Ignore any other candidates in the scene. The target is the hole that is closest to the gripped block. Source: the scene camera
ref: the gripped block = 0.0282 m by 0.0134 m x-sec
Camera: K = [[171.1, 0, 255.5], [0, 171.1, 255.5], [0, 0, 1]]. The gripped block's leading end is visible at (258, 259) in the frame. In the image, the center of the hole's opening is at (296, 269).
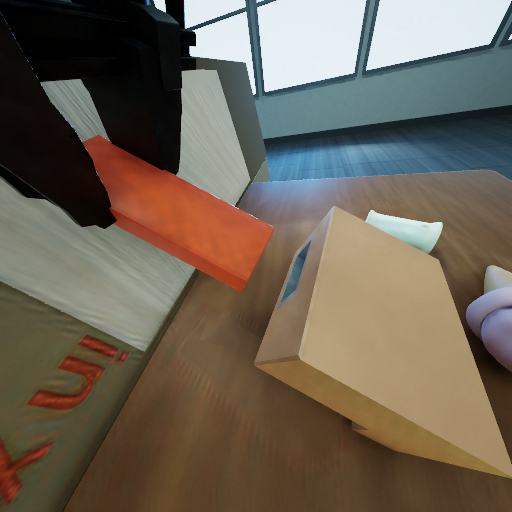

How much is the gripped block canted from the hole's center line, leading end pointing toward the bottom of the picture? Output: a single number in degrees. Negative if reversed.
-0.5
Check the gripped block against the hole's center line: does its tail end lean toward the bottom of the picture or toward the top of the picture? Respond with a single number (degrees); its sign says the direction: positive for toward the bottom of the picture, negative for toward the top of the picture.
0.5
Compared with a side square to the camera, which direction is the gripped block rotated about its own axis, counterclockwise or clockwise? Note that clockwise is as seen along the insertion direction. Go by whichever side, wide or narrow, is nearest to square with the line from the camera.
counterclockwise
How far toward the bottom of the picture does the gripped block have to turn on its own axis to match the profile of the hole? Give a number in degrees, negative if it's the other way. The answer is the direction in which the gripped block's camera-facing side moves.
-6.6
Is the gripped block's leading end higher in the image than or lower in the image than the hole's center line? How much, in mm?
3.9 mm lower
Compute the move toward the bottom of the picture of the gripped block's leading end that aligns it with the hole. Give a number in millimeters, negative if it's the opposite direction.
-3.9
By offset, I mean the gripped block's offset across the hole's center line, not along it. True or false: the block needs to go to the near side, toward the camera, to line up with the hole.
False
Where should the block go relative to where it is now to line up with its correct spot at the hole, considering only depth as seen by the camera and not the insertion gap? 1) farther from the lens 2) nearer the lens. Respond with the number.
1
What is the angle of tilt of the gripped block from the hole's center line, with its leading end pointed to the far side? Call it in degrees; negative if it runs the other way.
1.2
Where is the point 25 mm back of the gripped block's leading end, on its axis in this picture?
(206, 231)
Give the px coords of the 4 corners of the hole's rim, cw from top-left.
(311, 239), (295, 289), (280, 302), (297, 256)
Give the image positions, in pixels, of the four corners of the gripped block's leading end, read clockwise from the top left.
(275, 227), (247, 282), (241, 292), (266, 243)
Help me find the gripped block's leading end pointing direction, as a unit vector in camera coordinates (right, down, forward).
[0.88, 0.47, -0.01]
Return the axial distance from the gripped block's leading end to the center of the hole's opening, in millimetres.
17.5
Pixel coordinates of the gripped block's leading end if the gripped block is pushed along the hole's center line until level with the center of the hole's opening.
(295, 279)
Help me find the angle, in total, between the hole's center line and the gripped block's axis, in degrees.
1.3
